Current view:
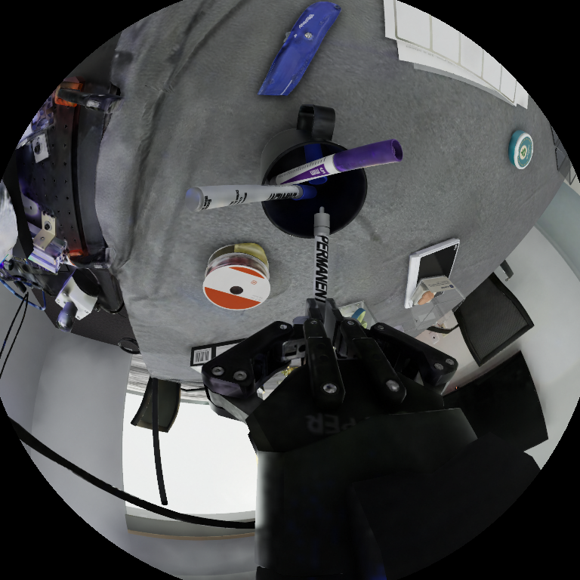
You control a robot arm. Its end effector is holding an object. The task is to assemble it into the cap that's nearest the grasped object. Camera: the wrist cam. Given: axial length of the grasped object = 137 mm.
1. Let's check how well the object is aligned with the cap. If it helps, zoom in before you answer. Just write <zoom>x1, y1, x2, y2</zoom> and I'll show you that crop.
<zoom>270, 150, 370, 250</zoom>
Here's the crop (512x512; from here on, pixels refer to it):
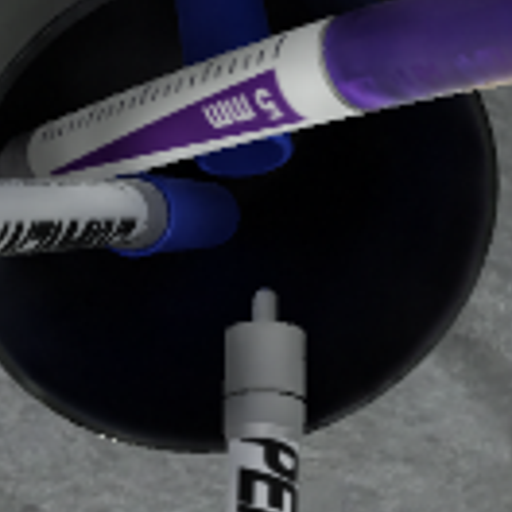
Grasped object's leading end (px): (265, 289)
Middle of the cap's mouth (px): (244, 155)
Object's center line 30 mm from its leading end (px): (263, 465)
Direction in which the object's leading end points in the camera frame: [0.04, -1.00, -0.03]
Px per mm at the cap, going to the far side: 2.6
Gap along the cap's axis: 26.1 mm
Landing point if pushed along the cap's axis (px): (245, 151)

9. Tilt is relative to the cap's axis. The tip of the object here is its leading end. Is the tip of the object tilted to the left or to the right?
The tip is tilted to the right.

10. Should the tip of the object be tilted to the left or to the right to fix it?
The tip should be tilted to the left.
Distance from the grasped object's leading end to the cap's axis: 1.6 mm
